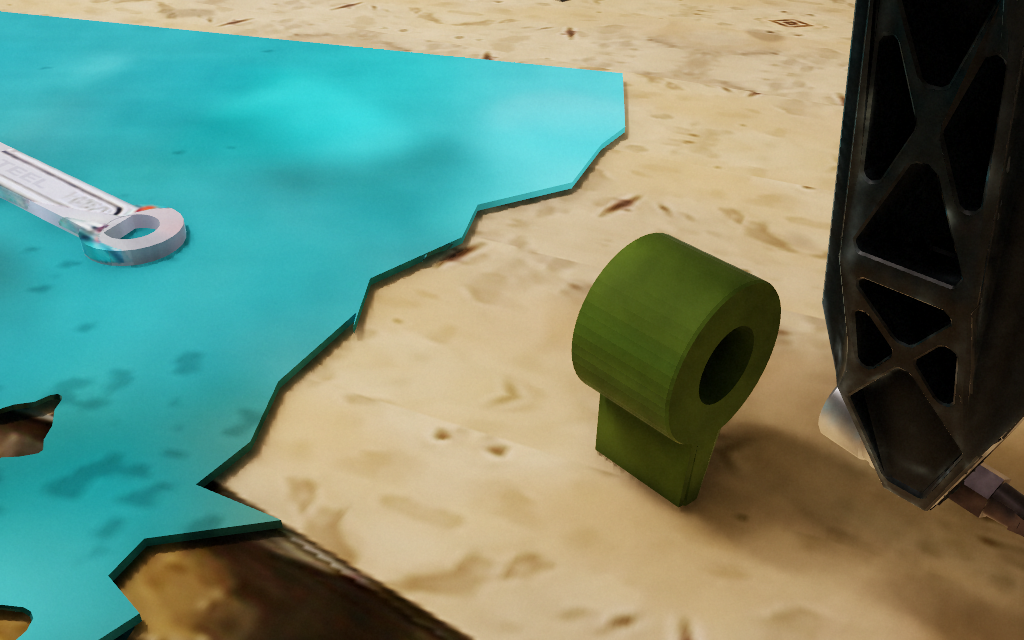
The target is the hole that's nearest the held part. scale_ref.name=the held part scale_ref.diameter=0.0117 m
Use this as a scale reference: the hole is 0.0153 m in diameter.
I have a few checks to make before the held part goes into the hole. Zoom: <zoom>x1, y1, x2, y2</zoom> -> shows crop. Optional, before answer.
<zoom>574, 160, 1024, 610</zoom>
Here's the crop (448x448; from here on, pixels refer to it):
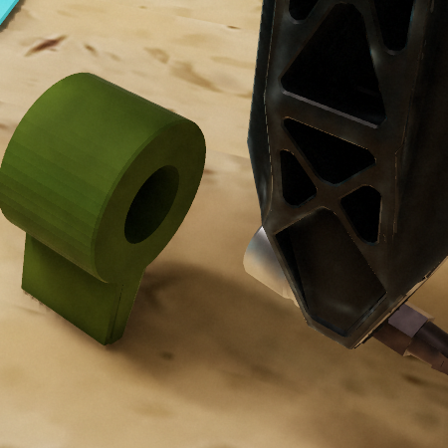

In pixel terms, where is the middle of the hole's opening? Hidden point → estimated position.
[152, 204]

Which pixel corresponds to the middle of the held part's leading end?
[265, 239]

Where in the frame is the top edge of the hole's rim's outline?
[174, 166]

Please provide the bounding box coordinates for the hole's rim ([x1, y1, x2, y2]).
[124, 164, 179, 243]

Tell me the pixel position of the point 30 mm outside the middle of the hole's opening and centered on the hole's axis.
[311, 293]

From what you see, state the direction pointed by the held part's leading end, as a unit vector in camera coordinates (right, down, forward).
[-0.62, -0.48, 0.62]

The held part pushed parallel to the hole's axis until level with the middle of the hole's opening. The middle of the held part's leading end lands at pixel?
[156, 181]

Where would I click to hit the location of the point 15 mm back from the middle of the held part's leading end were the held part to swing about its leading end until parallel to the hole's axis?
[356, 288]

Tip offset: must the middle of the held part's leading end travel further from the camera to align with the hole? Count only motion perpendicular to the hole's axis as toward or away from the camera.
yes

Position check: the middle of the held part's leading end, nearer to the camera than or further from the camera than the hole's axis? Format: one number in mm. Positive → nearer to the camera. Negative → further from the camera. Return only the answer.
+3.2

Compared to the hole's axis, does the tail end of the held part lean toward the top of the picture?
no

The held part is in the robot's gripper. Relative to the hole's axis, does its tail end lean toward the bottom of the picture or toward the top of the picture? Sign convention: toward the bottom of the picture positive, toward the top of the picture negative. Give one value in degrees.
+4.1

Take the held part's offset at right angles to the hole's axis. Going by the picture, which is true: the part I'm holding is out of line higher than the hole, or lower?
higher

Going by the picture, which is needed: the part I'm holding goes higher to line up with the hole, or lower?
lower

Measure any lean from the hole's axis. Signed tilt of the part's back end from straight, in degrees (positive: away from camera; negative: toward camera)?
-2.3°
